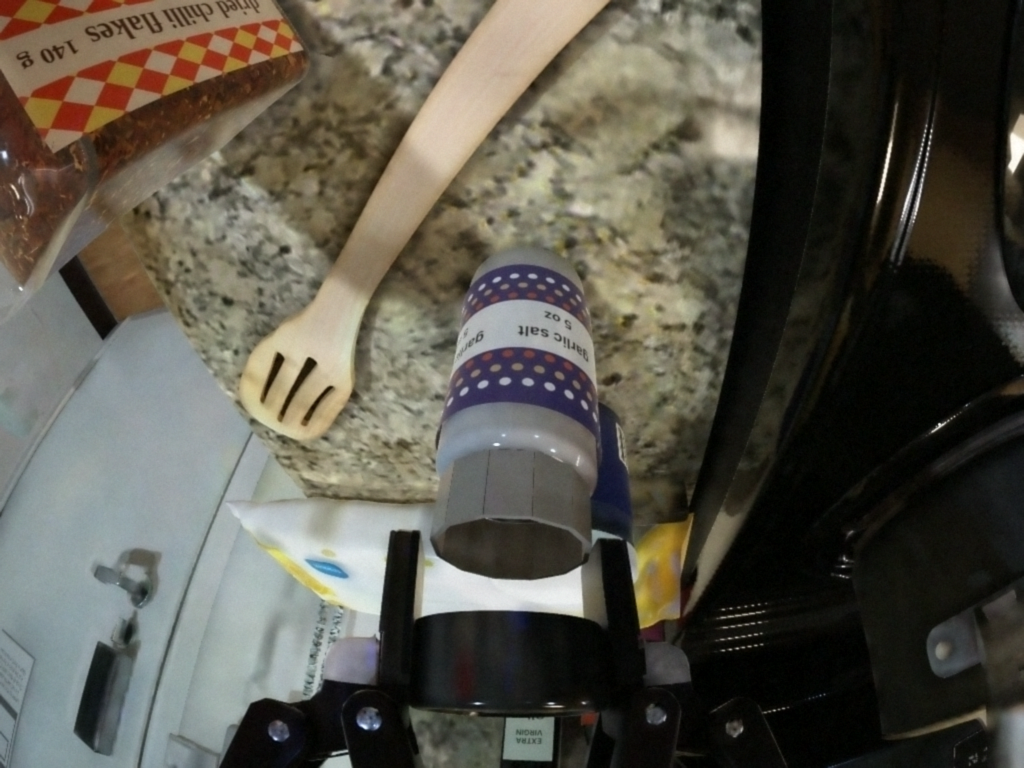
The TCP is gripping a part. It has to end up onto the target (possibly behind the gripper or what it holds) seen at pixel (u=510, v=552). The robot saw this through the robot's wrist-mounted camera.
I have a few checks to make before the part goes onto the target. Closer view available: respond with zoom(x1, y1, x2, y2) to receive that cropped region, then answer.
zoom(350, 418, 700, 768)
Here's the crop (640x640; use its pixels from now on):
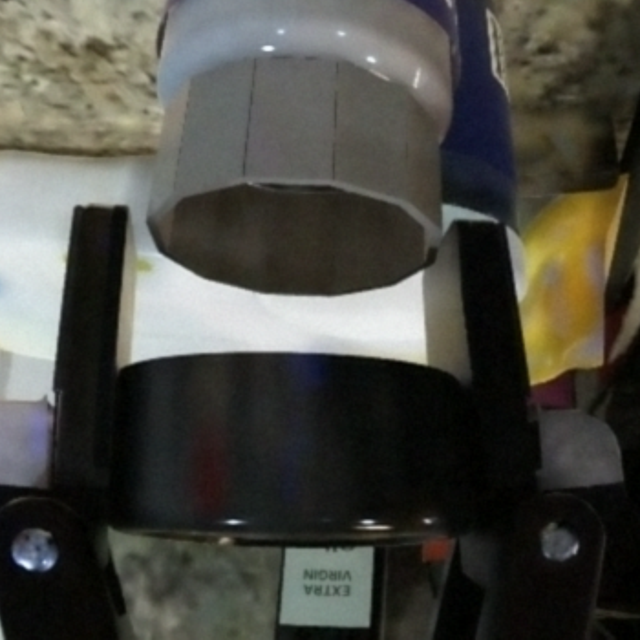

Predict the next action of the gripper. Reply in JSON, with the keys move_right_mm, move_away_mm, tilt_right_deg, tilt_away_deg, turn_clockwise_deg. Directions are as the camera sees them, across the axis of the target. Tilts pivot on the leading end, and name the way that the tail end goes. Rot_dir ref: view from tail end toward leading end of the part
{"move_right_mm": -0.1, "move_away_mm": -6.9, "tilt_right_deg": -5, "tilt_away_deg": -1, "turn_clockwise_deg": 0}

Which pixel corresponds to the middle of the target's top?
[293, 246]

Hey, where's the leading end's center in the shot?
[285, 386]

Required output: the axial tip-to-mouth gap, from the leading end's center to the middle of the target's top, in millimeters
17.7 mm

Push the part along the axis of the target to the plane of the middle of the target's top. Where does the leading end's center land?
[293, 265]
